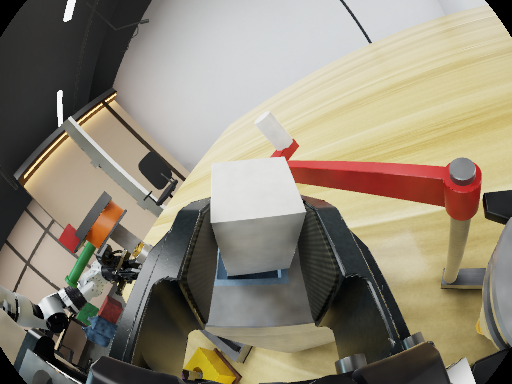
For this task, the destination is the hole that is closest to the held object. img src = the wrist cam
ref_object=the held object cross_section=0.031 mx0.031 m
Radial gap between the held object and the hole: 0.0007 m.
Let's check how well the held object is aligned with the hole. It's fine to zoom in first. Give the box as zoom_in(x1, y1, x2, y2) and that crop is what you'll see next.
zoom_in(200, 170, 340, 310)
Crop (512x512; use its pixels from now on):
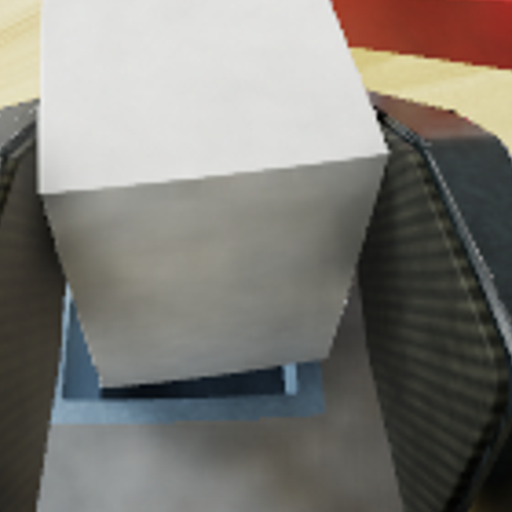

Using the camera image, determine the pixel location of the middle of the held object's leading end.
[200, 278]

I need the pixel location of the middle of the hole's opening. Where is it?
[177, 298]

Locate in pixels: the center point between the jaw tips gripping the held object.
[207, 108]

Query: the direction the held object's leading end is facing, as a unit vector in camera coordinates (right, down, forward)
[0.01, 0.70, 0.71]

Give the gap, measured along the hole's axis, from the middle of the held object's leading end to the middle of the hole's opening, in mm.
2.5 mm

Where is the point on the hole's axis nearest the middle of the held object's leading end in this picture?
[176, 289]

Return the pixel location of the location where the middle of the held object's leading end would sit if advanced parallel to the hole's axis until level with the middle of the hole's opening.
[201, 287]

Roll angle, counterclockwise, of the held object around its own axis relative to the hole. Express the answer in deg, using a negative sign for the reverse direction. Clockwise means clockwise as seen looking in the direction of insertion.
7

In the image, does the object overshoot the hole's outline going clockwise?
No.

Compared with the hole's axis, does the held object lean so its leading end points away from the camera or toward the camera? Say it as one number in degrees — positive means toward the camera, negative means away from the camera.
-2

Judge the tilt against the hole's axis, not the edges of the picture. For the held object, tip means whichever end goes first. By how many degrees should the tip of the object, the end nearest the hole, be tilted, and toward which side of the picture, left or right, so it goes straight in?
3° to the right

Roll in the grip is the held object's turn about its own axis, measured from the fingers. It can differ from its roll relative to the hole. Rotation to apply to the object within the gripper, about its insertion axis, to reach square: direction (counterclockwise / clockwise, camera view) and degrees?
clockwise, 7°

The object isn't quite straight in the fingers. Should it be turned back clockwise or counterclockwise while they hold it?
It should be turned back clockwise, 7 degrees.

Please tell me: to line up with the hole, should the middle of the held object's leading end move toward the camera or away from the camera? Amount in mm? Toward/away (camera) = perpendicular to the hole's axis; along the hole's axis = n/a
Toward, 1.3 mm

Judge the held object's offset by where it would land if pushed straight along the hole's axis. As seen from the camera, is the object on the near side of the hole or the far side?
far

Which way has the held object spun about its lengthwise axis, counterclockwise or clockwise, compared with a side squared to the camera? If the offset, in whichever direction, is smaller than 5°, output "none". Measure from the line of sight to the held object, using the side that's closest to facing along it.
Counterclockwise

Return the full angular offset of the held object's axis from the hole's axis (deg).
4°
